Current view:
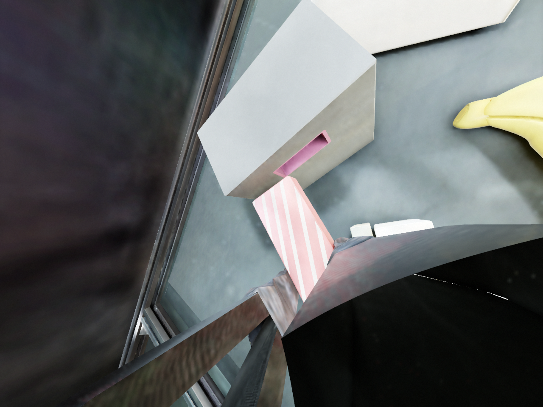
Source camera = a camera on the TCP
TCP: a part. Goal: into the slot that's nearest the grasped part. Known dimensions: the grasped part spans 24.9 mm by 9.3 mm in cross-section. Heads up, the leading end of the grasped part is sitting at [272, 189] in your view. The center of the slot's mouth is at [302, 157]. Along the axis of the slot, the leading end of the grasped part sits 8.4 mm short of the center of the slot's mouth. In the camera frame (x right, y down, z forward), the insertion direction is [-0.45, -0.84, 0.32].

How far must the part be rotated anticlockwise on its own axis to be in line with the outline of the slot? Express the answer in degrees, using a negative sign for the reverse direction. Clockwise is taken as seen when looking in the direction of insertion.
0.8
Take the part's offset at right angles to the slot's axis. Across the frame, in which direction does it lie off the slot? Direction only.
left
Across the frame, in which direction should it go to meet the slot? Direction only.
right
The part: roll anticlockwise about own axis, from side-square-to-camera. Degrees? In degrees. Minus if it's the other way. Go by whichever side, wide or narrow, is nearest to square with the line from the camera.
21.1
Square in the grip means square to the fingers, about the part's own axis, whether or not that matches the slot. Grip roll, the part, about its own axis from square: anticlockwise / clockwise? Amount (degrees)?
clockwise, 1.0°
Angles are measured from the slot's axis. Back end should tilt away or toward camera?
toward
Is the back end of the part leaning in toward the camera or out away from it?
away
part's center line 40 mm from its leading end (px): [312, 260]
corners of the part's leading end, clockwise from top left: [251, 202], [288, 174], [295, 177], [260, 202]
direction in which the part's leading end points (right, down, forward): [-0.47, -0.85, 0.23]
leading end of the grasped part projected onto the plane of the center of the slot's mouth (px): [265, 177]
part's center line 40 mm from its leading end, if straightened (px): [312, 261]
